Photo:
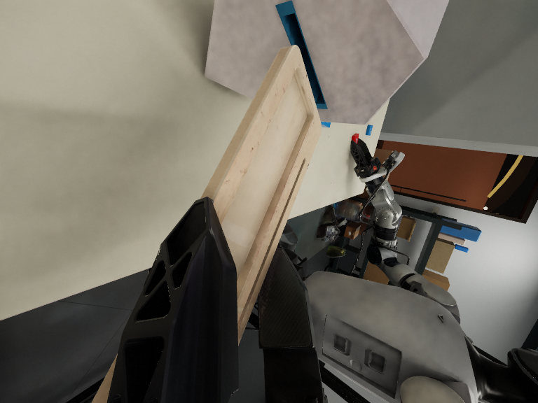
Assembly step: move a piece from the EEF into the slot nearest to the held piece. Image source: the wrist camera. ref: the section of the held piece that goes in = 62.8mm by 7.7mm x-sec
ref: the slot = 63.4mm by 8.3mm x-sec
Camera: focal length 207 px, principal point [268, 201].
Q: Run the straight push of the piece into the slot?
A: No. Swing the piece's back end 9° away from the camera, pivoting on its leading end. Shift the piece 6.2 mm left and 0.9 mm away from the camera. Then guide it straight in.
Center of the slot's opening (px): [307, 68]
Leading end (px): [306, 92]
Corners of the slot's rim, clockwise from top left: [280, 16], [294, 13], [325, 103], [315, 103]
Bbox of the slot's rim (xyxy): [280, 13, 325, 103]
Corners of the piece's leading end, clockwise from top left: [285, 46], [298, 43], [322, 126], [312, 126]
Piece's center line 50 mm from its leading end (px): [277, 159]
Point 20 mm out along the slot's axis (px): [294, 95]
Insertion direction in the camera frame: [0.40, -0.91, 0.12]
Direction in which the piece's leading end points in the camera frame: [0.38, -0.88, 0.27]
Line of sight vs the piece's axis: 45°
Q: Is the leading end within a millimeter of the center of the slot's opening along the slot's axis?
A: No
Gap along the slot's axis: 15.7 mm
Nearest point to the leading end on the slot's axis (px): [297, 89]
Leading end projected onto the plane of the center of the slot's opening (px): [316, 71]
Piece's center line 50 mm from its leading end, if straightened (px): [274, 164]
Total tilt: 9°
